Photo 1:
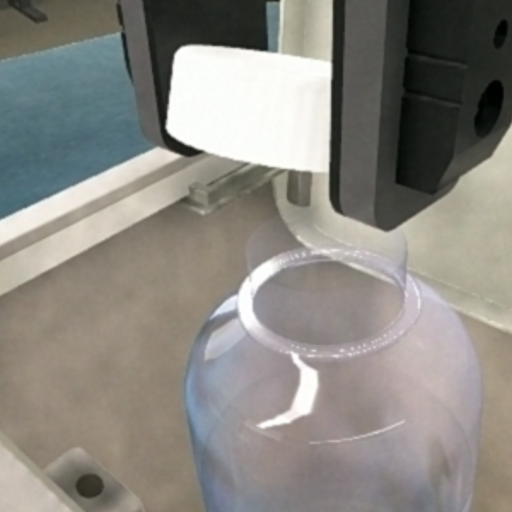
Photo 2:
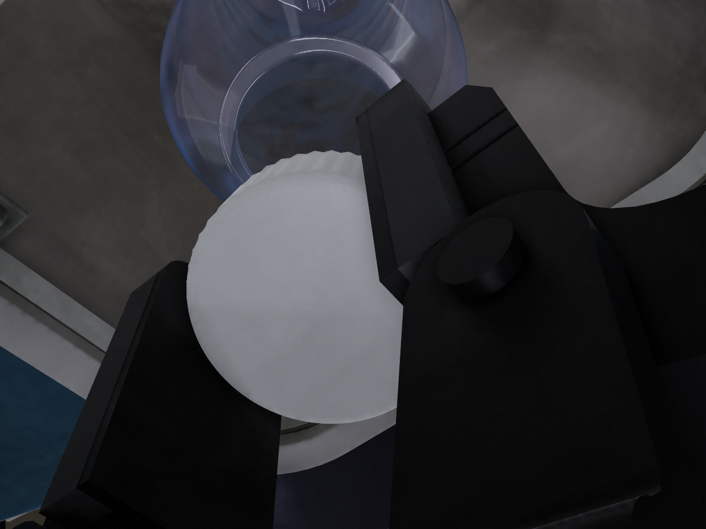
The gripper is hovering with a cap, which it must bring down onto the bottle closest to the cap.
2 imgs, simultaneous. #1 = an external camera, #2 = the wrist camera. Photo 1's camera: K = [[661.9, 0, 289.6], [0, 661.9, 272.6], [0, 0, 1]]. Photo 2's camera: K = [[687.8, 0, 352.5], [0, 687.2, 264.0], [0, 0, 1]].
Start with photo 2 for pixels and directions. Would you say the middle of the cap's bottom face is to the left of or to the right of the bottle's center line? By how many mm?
0 mm
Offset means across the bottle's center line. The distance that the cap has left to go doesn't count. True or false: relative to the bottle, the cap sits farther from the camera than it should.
True
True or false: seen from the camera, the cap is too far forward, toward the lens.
False
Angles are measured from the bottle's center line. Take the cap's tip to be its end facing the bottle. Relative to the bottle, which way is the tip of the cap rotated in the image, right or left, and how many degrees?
Right, 10 degrees
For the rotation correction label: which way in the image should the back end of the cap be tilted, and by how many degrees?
Right, 10°
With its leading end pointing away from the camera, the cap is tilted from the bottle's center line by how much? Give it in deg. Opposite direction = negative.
15
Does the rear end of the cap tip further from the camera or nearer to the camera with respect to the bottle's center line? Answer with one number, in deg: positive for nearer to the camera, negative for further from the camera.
15
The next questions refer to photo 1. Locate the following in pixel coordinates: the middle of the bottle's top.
[328, 293]
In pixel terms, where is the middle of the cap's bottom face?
[280, 143]
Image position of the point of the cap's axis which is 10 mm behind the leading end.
[290, 70]
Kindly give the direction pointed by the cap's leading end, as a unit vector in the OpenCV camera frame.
[-0.15, 0.92, 0.36]
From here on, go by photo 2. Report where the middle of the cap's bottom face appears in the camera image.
[332, 274]
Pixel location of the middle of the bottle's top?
[318, 135]
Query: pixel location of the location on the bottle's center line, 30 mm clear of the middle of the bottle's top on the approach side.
[328, 243]
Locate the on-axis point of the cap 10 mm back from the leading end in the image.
[319, 306]
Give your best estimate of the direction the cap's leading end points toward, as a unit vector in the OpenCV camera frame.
[0.12, -0.35, 0.93]
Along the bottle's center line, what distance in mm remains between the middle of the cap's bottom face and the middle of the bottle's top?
28 mm
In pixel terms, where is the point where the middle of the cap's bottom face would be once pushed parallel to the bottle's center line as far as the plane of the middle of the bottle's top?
[323, 170]
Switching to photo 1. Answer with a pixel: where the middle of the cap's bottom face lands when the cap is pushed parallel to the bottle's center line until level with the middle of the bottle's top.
[293, 301]
